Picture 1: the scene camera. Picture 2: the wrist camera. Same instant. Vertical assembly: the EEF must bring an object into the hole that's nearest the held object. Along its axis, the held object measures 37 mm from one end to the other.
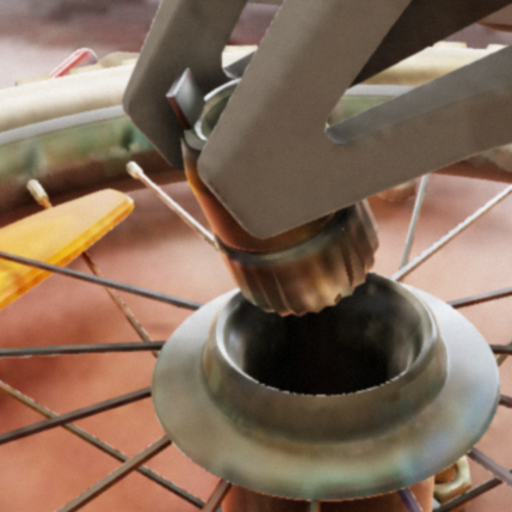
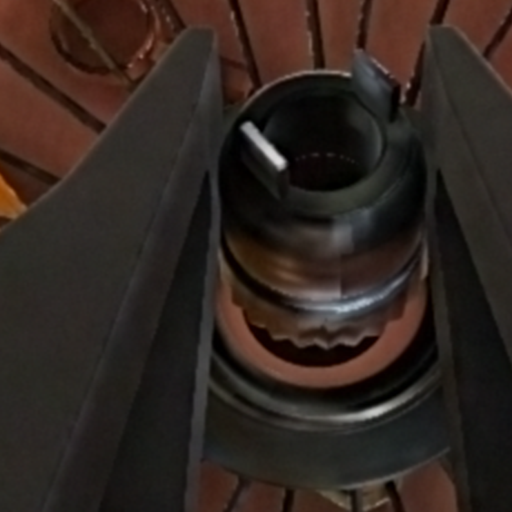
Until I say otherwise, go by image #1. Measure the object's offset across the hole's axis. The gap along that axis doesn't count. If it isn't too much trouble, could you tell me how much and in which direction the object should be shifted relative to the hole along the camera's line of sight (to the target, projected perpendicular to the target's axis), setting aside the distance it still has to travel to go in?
0.8 mm away from the camera
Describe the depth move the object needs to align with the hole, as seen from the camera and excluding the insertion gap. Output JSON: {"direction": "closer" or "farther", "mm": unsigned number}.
{"direction": "farther", "mm": 0.8}
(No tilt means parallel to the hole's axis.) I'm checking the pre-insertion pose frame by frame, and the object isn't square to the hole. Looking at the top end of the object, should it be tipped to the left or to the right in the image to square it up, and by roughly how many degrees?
To the right, about 18°
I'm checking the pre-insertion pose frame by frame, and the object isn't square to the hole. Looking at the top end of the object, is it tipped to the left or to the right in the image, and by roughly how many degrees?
To the left, about 18°
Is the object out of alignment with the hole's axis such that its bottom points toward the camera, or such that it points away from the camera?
away
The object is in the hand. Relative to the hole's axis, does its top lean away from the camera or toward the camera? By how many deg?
13° toward
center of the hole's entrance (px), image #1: (323, 325)
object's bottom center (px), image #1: (311, 264)
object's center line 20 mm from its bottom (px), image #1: (266, 171)
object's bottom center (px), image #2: (323, 267)
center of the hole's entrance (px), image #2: (320, 286)
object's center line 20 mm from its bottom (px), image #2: (322, 191)
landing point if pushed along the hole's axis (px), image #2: (322, 272)
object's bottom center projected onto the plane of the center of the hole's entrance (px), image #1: (313, 328)
